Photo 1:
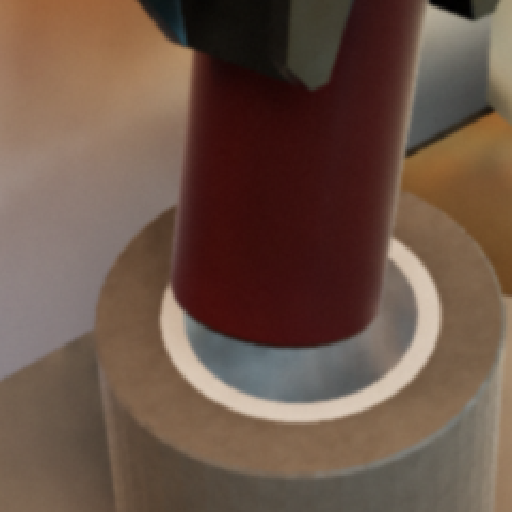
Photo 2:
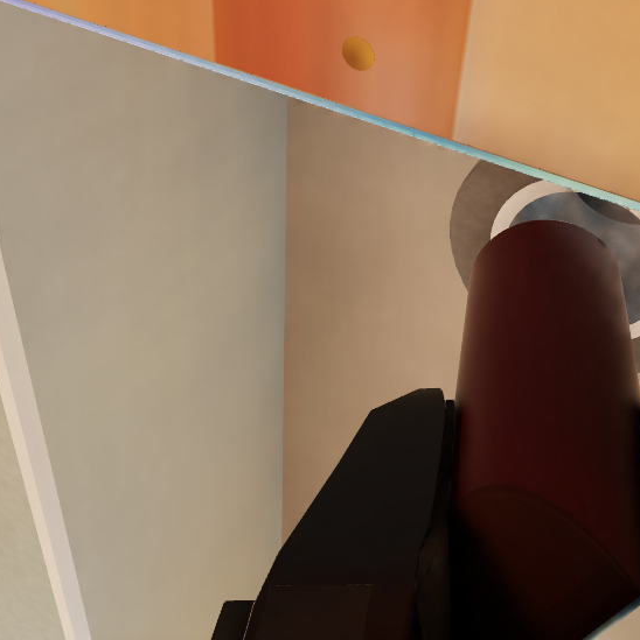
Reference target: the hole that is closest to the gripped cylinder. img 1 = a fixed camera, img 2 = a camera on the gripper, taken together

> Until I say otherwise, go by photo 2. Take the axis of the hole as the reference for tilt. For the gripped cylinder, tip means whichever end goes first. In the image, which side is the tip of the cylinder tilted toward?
Left
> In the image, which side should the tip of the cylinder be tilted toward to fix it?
Right
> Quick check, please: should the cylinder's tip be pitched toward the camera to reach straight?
Yes
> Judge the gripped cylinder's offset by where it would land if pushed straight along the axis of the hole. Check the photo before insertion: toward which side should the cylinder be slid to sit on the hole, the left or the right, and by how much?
The right, 4.5 mm
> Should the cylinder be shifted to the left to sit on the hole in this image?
No
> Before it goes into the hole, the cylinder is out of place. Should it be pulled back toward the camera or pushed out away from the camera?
Pulled back
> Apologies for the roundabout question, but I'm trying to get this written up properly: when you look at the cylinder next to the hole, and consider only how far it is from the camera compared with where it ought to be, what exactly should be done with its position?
Move it closer to the camera
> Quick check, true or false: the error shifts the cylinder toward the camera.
False
